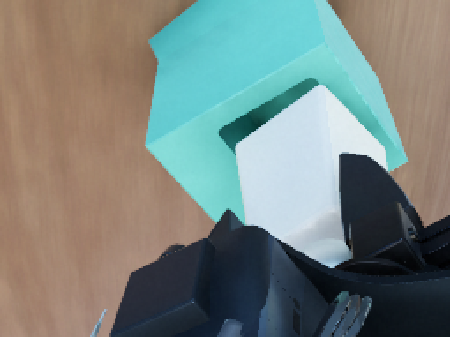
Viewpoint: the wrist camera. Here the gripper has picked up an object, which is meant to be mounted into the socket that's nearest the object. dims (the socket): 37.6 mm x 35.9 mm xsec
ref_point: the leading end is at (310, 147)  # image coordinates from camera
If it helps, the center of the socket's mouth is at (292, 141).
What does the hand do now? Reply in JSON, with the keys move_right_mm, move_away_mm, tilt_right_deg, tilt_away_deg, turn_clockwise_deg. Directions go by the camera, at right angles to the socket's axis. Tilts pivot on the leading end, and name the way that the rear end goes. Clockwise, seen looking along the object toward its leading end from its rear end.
{"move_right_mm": -5.6, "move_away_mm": 0.6, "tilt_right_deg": 2, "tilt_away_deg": 1, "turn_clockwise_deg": 8}

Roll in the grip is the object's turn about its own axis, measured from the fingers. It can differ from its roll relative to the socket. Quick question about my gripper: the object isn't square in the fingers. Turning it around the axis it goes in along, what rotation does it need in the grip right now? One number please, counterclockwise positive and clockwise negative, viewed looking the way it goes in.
-9°

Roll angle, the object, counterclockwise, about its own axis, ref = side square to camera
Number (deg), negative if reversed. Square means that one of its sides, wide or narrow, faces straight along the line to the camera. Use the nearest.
34
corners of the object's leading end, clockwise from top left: (232, 145), (321, 80), (387, 149), (301, 207)
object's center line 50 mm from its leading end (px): (323, 251)
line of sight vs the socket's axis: 35 degrees
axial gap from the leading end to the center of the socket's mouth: 6.2 mm
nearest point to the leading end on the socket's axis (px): (294, 152)
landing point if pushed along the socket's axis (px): (309, 137)
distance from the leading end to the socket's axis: 5.6 mm
